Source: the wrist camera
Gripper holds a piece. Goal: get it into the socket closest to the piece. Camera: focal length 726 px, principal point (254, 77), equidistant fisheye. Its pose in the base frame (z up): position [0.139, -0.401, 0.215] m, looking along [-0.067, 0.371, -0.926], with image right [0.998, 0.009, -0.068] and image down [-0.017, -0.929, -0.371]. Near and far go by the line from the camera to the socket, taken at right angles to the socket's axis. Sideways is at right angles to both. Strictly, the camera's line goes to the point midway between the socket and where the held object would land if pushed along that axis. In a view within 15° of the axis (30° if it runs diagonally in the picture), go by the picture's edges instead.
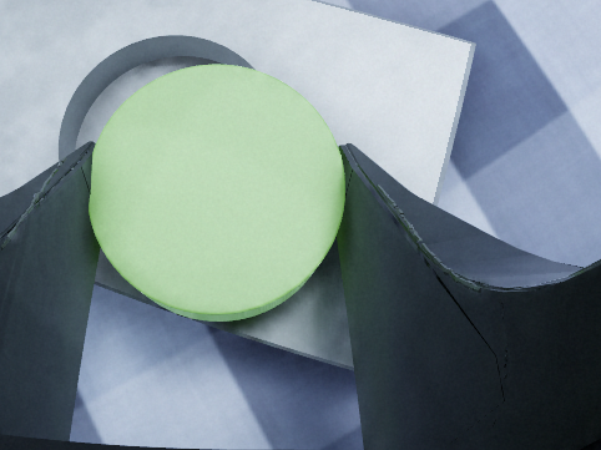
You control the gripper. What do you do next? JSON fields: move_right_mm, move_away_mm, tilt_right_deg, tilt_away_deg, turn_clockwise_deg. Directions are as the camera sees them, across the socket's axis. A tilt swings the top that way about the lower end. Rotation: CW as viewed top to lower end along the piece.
{"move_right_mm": -1.9, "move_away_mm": 21.9, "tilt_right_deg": -5, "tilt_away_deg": 2, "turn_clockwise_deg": 0}

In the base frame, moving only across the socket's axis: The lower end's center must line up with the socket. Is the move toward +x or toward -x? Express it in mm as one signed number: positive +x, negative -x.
-13.2

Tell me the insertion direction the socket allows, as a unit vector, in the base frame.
[0.00, 0.00, -1.00]

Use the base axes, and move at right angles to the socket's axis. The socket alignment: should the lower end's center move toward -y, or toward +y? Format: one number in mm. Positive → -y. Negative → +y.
-17.5

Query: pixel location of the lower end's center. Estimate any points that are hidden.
(218, 207)

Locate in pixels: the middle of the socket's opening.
(167, 139)

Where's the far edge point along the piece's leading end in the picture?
(163, 116)

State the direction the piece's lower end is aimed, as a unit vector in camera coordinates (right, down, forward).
[-0.02, 0.39, 0.92]

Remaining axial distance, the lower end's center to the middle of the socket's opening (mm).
5.6 mm

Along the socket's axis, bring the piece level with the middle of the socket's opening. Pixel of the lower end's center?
(221, 212)

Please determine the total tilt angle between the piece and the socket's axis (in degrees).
5.0
